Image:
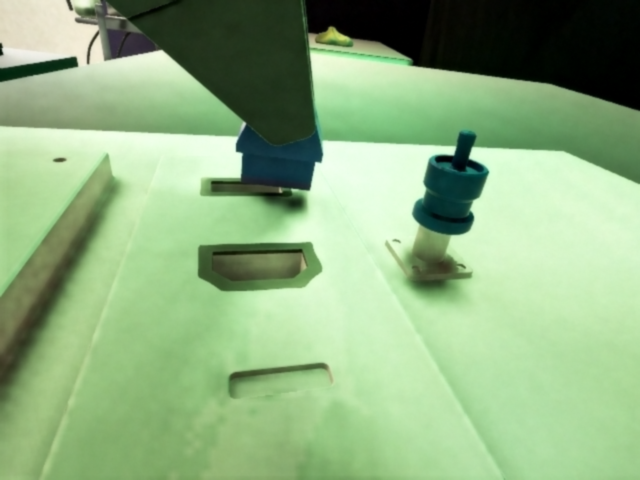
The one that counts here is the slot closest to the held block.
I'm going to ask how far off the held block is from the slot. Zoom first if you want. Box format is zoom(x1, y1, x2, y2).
zoom(160, 40, 380, 260)
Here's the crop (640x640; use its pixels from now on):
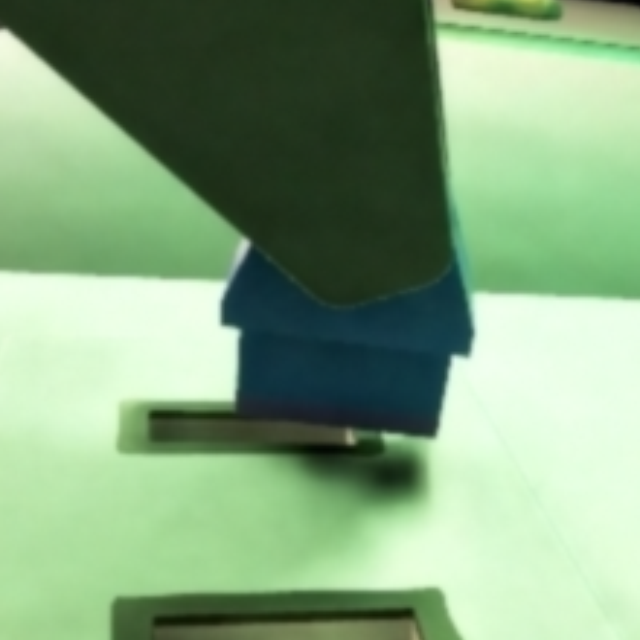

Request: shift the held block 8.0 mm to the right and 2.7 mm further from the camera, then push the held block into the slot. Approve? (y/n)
No. That move goes the wrong way. Swing the held block's top 10° further from the camera, pivoting on its leading end. Turn it 10° anticlockwise, as seen from its top. Move the held block 8.0 mm to the left and 2.7 mm further from the camera. Then push it straight in.

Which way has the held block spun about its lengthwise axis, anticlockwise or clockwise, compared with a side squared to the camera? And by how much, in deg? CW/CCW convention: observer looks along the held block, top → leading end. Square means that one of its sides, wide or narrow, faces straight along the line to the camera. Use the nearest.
0°
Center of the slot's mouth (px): (252, 426)
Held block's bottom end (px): (339, 408)
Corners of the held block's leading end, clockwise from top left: (244, 376), (436, 401), (436, 440), (234, 415)
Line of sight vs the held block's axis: 57°
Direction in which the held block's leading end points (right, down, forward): [-0.16, 0.74, 0.65]
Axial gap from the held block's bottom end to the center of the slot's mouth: 3.6 mm
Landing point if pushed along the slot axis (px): (337, 443)
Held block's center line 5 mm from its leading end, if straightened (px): (342, 356)
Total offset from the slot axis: 8.5 mm
